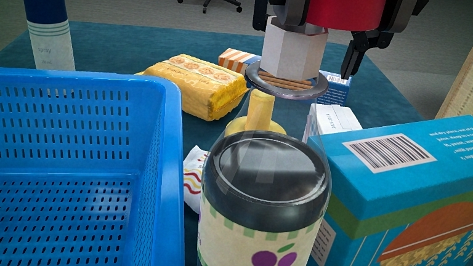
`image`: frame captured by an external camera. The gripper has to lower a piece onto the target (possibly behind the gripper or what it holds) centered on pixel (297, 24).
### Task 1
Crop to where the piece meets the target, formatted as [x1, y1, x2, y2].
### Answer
[200, 0, 450, 250]
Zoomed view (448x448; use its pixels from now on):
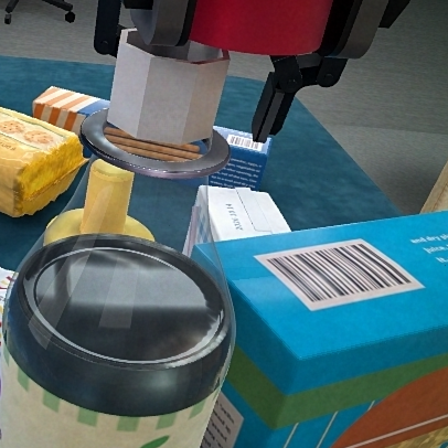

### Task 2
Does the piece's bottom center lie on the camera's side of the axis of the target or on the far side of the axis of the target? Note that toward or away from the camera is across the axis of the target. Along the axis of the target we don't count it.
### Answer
camera's side

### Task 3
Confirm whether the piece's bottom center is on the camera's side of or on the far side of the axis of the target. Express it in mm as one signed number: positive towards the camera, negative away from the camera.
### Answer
2

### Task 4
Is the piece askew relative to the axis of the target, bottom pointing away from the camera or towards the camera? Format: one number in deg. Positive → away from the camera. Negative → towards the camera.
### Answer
-1
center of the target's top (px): (174, 44)
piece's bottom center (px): (243, 32)
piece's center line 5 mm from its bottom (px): (248, 6)
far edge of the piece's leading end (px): (244, 16)
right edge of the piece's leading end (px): (320, 43)
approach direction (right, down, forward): [-0.11, 0.83, 0.55]
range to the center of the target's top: 14.5 cm
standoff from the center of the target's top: 5 mm
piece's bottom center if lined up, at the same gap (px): (179, 18)
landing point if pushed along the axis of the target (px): (236, 58)
